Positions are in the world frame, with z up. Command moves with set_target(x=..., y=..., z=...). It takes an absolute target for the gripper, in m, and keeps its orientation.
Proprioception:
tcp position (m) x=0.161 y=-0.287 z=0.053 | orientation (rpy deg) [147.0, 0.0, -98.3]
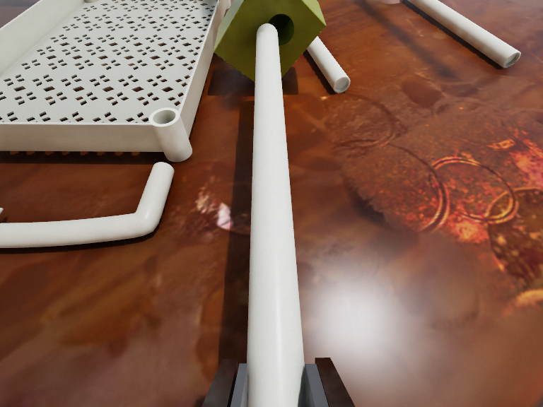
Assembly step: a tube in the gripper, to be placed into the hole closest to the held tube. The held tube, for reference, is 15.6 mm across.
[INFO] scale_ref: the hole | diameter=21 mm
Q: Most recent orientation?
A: [147.0, 0.0, -98.3]
